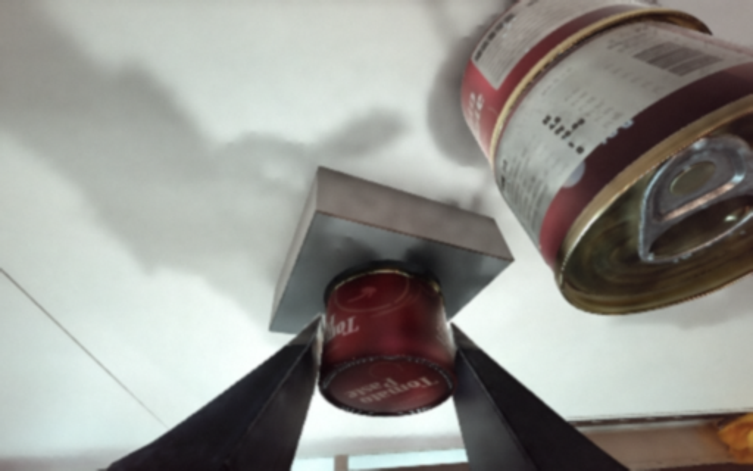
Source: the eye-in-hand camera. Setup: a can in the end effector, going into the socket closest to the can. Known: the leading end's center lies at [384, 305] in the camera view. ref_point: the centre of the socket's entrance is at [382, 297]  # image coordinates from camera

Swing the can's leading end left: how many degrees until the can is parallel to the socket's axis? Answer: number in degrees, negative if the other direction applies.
4
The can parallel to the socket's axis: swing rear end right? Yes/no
Yes
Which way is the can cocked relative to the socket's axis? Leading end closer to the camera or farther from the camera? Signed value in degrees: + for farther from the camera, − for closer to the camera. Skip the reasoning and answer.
6
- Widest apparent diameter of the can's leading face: 118 px
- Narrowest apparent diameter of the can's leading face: 74 px
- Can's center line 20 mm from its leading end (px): [386, 344]
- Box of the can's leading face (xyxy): [326, 264, 443, 338]
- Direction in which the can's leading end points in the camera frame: [-0.01, -0.65, 0.76]
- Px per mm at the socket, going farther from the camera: 1.2
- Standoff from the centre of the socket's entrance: 4.6 mm
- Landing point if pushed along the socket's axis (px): [383, 297]
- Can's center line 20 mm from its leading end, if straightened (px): [389, 346]
